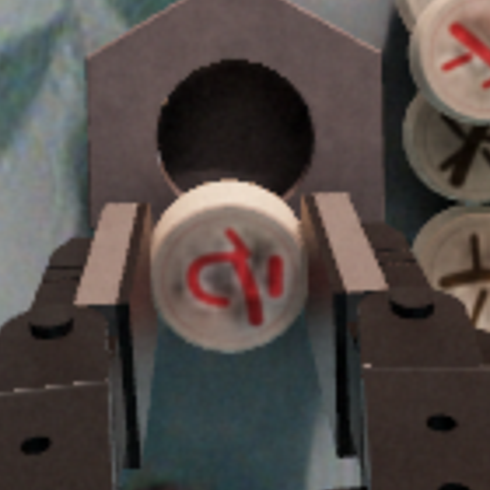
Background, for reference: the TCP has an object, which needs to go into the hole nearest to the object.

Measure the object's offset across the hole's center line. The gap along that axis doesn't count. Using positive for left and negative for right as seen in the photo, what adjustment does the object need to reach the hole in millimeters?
-1.1 mm

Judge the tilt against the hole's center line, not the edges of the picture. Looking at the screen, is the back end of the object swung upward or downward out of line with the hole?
downward

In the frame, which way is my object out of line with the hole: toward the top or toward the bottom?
bottom

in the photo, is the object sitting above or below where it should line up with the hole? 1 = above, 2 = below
2

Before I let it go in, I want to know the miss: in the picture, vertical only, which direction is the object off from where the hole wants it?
Down
